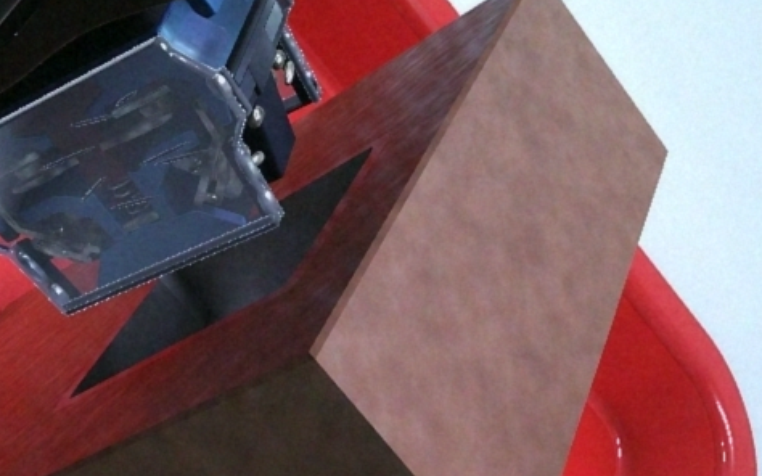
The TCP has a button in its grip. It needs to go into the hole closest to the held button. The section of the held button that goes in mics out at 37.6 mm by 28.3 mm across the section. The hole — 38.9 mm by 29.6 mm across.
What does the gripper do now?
Swing the button's back end 3.5° left and 11.2° farther from the camera, pivoting on its leading end. Twist it 8.7° clockwise, as seen from its back end. Move the button 3.6 mm left and 2.0 mm farther from the camera. Then slide it straight in.

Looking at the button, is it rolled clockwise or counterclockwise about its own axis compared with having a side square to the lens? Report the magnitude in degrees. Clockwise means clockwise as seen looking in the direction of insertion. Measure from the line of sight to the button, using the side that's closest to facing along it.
31.2° clockwise

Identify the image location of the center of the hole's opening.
(218, 274)

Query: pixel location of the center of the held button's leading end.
(197, 202)

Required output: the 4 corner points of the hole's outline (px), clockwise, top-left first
(168, 265), (377, 143), (285, 285), (65, 401)

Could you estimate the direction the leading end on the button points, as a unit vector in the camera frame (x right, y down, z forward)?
[0.53, 0.70, 0.47]

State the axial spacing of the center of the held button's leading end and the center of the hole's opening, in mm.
8.6

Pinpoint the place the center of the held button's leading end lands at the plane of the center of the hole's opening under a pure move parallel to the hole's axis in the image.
(244, 257)
